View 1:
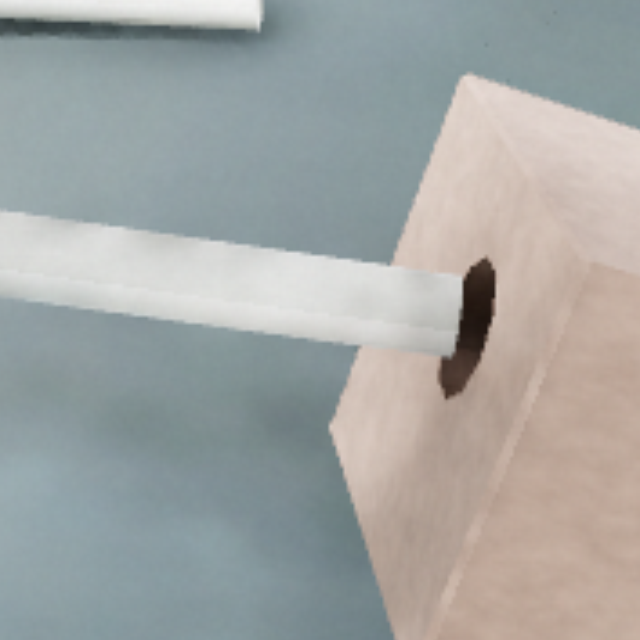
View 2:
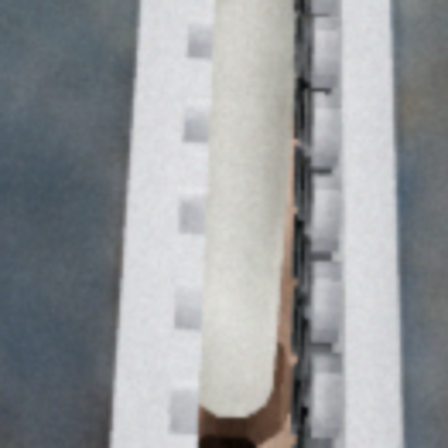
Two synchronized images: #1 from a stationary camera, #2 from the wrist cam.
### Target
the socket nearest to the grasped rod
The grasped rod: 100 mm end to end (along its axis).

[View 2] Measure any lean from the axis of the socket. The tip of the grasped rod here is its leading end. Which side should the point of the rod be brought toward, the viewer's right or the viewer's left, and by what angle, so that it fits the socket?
The viewer's right, 2°
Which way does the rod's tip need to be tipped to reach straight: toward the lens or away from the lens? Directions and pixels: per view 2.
Away from the lens, by 16°.
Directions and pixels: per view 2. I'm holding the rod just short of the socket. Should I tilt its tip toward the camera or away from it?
Away from the camera.
